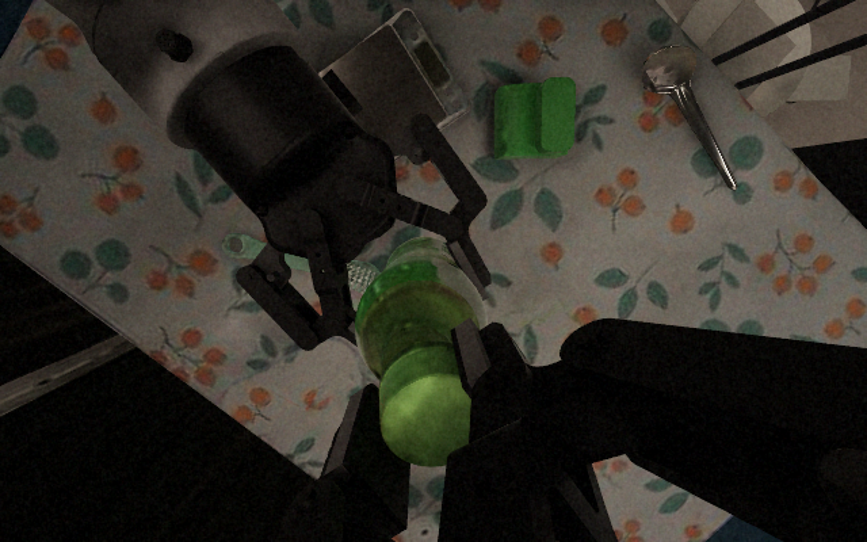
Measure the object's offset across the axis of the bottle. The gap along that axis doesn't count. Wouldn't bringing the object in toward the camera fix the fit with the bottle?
No
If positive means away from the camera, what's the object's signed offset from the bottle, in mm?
-5.8 mm
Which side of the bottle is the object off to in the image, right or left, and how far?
Right, 4.4 mm
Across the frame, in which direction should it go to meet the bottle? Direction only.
left
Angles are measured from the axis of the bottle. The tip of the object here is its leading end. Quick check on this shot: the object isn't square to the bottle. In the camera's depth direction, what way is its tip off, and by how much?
Toward the camera, 10°
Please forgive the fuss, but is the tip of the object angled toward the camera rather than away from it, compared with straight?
Yes
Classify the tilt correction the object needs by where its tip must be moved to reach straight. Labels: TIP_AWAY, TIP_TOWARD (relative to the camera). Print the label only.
TIP_AWAY
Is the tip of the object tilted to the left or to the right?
The tip is tilted to the left.
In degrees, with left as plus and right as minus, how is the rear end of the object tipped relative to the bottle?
-7°
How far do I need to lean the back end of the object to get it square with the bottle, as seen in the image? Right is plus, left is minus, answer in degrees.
-7°
